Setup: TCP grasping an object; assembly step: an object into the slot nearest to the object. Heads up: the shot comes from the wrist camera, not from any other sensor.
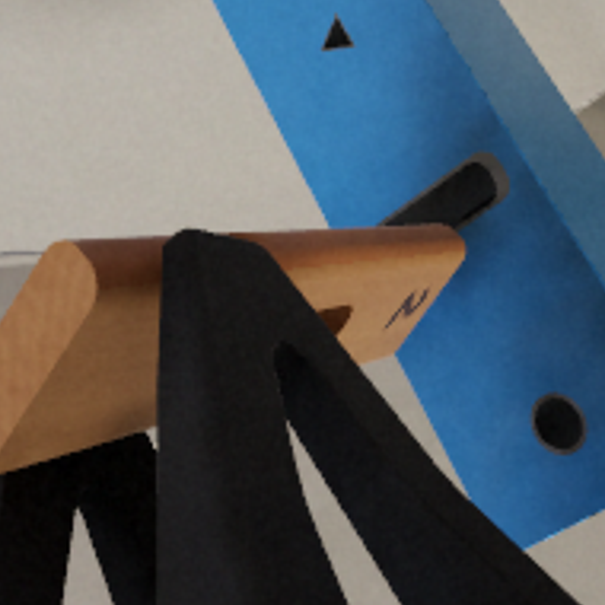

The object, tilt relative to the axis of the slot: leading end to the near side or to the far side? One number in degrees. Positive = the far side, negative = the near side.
3
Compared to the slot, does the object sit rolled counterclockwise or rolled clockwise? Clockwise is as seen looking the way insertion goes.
Counterclockwise
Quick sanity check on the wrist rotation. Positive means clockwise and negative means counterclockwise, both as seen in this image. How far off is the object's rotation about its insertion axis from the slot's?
-19°
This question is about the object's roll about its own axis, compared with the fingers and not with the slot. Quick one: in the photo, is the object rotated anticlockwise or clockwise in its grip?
It's rotated anticlockwise in its grip.
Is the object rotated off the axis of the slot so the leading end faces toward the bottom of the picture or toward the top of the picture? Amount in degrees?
Down, 1°
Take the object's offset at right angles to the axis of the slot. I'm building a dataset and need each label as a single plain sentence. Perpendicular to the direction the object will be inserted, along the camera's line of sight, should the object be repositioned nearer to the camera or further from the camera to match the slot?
It should be repositioned further from the camera.
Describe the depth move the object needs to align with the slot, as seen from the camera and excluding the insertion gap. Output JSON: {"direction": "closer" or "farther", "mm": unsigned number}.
{"direction": "farther", "mm": 3.5}
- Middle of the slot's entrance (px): (437, 212)
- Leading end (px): (411, 291)
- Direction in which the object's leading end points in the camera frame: [0.50, 0.13, 0.85]
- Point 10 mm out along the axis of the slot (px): (414, 214)
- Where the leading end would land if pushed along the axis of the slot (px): (464, 280)
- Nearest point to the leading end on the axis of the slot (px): (384, 216)
